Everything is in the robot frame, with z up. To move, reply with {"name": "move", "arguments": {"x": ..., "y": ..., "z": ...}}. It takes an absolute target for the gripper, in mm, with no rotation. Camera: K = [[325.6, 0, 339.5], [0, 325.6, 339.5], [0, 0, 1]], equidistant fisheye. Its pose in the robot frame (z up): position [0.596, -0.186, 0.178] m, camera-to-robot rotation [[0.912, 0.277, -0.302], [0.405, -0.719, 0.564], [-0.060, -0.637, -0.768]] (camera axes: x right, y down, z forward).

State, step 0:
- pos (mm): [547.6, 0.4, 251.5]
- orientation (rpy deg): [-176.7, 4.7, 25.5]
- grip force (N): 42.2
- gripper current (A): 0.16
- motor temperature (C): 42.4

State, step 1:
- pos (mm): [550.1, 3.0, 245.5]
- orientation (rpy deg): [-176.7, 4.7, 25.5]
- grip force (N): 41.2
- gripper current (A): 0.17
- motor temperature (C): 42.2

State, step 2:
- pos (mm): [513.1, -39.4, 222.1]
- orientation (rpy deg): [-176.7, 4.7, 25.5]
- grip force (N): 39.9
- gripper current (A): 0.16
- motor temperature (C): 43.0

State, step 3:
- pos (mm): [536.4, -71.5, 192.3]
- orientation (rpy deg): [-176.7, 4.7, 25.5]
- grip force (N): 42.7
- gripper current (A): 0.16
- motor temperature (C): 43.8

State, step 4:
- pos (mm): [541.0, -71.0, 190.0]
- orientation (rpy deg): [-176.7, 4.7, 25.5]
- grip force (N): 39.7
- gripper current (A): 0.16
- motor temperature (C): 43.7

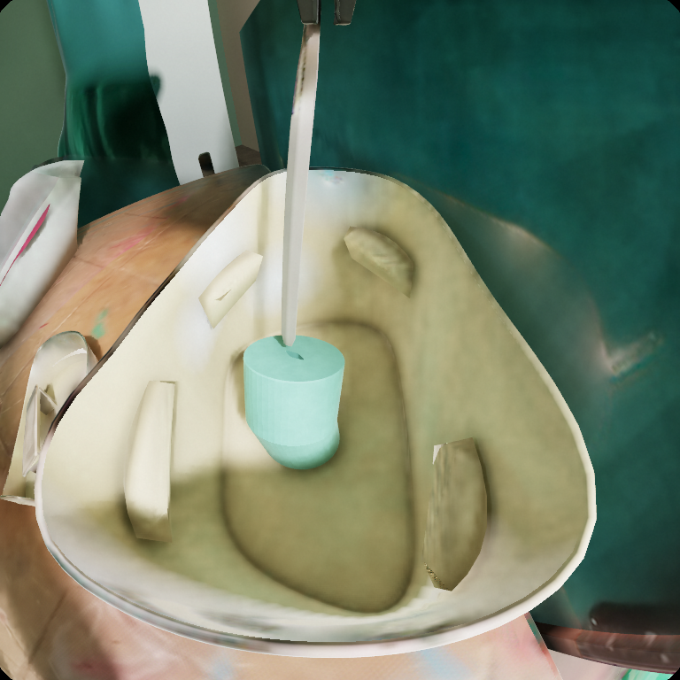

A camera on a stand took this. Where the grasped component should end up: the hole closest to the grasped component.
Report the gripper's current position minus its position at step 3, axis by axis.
[4.6, 0.5, -2.3]
